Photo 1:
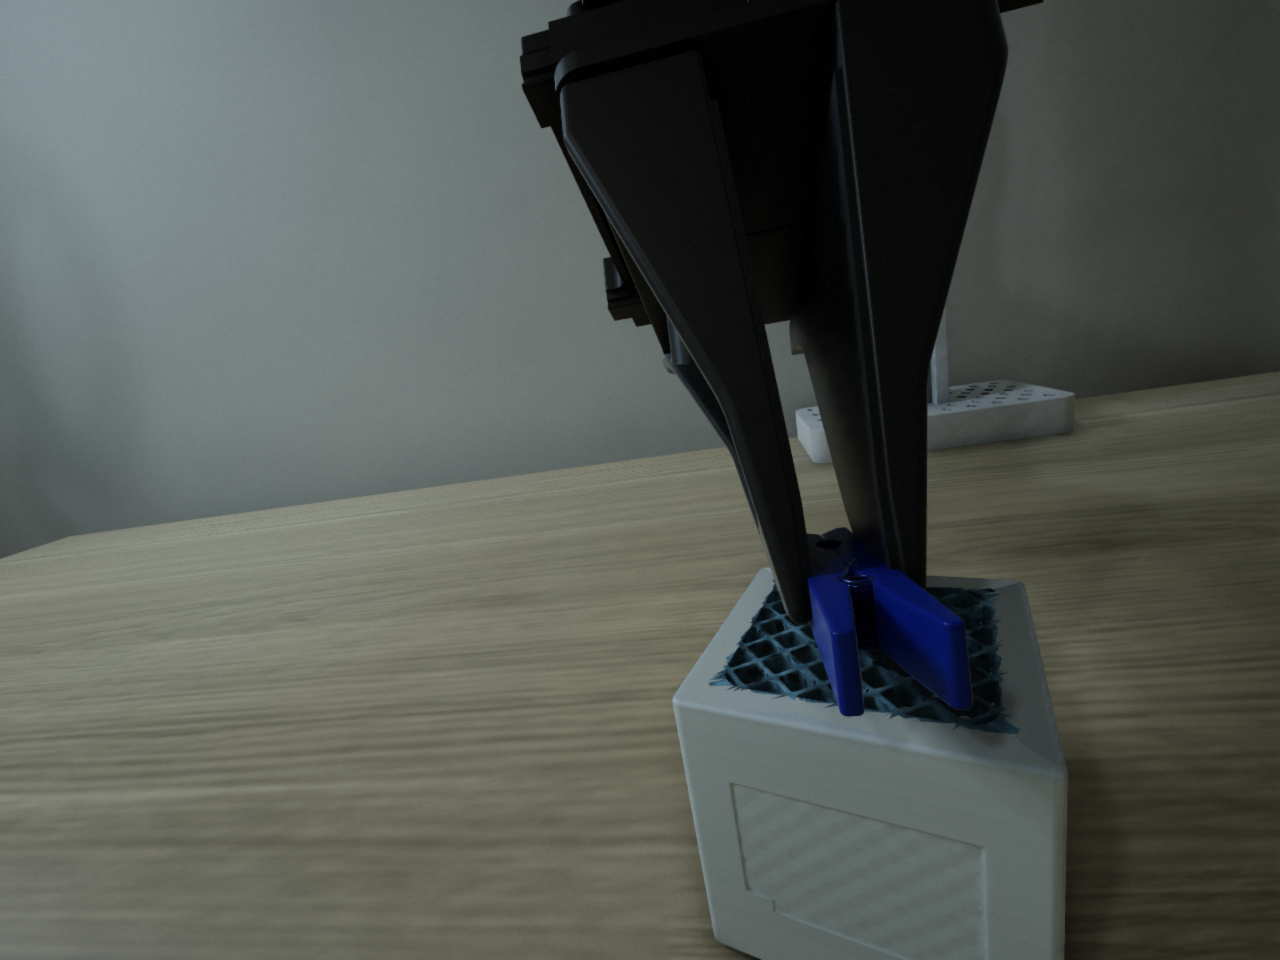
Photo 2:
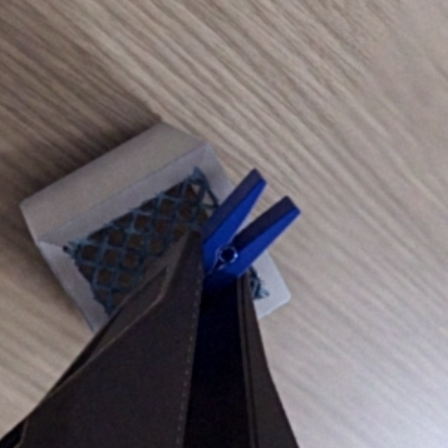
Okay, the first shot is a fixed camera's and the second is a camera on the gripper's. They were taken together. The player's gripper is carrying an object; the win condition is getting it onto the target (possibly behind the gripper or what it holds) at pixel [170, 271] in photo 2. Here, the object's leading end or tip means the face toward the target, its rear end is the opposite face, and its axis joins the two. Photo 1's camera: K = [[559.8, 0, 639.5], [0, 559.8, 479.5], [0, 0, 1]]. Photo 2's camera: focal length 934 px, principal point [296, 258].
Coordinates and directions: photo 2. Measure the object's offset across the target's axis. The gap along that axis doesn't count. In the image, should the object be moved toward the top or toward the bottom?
Bottom
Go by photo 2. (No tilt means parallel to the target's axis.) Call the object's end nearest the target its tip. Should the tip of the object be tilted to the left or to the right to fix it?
The tip should be tilted to the left.
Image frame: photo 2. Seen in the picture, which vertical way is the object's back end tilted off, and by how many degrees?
Down, 7°
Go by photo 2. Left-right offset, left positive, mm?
-4.5 mm
